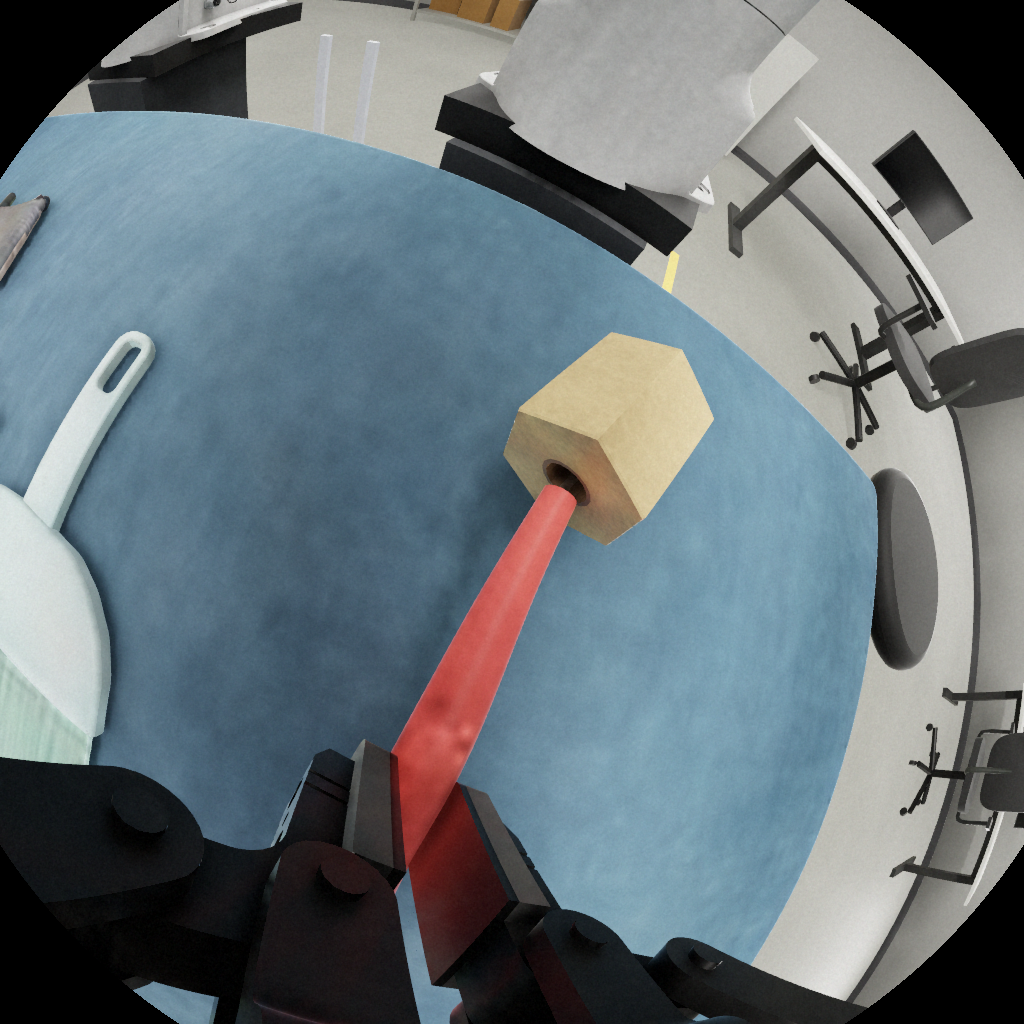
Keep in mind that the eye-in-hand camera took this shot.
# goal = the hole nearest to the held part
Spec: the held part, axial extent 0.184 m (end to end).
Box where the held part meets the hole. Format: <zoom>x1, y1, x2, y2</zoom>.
<zoom>400, 390, 680, 670</zoom>
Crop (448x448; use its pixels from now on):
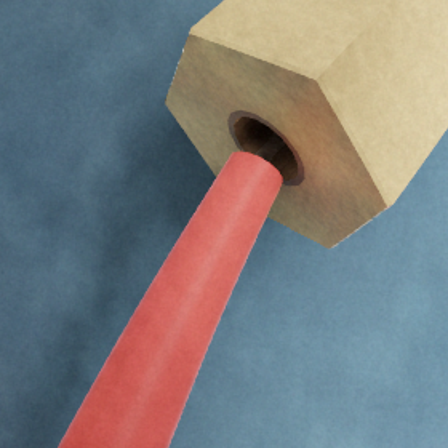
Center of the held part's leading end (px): (256, 169)
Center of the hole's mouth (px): (265, 149)
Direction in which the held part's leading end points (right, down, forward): [0.46, -0.82, 0.34]
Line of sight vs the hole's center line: 60°
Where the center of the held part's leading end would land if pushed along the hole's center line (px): (270, 154)
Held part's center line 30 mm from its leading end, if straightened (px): (103, 331)

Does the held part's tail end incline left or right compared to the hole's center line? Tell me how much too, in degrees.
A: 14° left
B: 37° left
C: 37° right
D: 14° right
D

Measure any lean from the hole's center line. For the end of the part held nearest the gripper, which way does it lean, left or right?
right

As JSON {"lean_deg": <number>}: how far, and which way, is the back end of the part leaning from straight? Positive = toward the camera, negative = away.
{"lean_deg": -2}

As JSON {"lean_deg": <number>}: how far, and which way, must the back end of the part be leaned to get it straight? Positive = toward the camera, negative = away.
{"lean_deg": 2}
